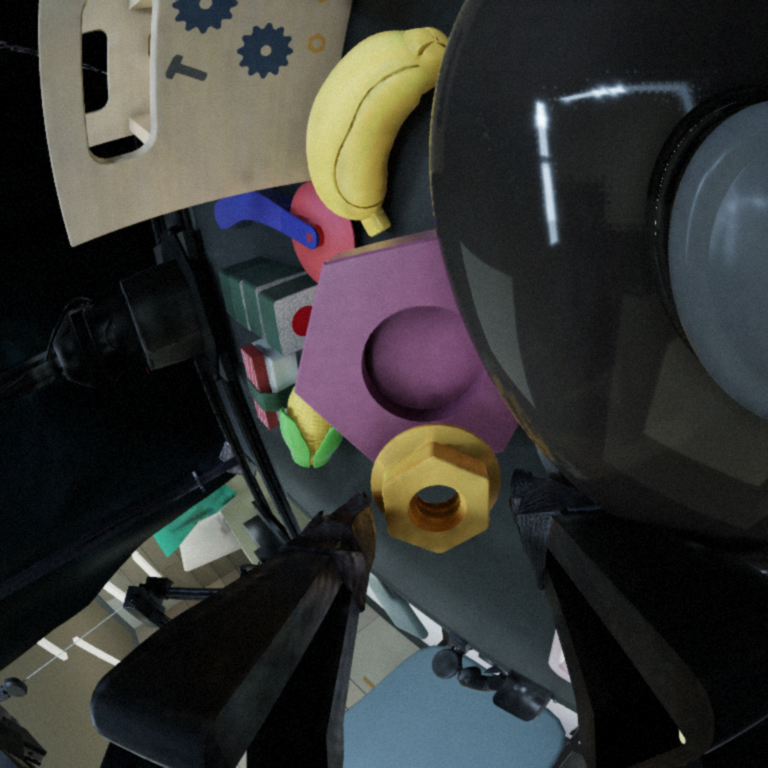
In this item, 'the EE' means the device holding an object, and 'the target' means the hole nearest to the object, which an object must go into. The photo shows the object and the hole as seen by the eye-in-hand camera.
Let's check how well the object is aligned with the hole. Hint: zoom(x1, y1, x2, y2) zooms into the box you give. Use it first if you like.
zoom(200, 220, 550, 570)
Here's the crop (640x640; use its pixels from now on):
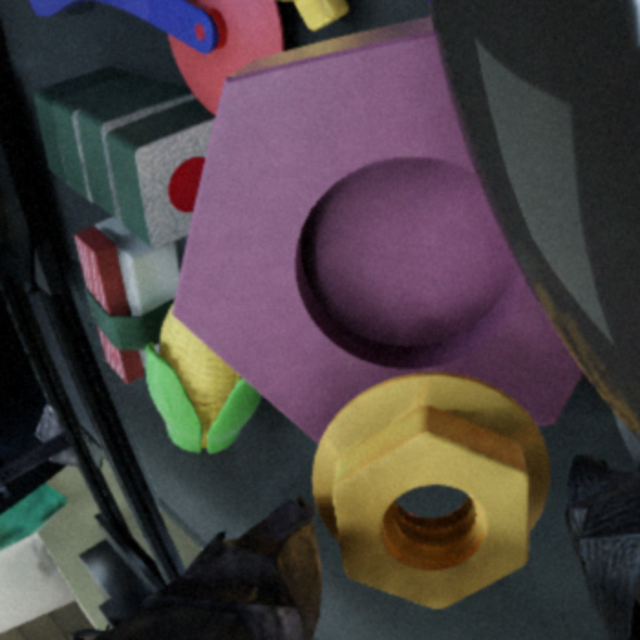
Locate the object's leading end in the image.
(431, 479)
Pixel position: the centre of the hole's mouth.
(411, 270)
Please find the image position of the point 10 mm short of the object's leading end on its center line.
(433, 517)
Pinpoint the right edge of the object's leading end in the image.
(548, 469)
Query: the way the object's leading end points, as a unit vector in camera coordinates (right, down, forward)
[0.10, -0.27, 0.96]
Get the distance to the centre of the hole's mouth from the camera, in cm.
10.8 cm
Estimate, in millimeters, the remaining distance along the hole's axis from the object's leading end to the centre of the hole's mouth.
22.5 mm
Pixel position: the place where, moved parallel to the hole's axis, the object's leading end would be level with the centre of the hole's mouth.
(425, 393)
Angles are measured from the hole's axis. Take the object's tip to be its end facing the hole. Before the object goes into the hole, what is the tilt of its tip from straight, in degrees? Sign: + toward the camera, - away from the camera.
-11°
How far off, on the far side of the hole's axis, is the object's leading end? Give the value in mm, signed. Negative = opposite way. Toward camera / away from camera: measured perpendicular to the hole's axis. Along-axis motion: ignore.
23.3
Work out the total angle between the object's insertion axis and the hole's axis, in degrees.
11
